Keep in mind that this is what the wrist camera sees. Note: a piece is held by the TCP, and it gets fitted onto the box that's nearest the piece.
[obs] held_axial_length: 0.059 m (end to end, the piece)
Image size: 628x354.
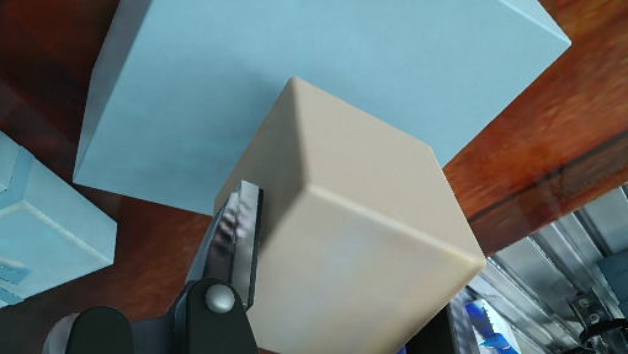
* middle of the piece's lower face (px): (320,172)
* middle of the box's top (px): (315,116)
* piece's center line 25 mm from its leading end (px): (328,217)
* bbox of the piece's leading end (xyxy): [212, 72, 431, 250]
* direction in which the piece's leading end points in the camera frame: [-0.09, -0.58, 0.81]
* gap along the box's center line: 30.5 mm
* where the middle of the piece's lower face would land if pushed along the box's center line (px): (307,115)
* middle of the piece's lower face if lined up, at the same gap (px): (328,172)

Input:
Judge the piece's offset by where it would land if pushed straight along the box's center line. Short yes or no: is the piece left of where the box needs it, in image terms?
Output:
Yes

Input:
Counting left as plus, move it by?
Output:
-2.7 mm

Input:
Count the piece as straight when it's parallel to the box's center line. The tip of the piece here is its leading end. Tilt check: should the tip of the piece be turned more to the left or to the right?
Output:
left

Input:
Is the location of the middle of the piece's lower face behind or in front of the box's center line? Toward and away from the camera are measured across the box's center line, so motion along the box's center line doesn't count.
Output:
in front

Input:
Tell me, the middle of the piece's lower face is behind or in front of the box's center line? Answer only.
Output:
in front

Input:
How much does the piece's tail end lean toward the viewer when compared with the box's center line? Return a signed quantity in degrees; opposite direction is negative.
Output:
12.8

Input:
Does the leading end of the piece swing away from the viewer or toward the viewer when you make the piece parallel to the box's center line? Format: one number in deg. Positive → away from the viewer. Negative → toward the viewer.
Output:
-12.8
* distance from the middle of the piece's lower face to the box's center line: 3.0 mm
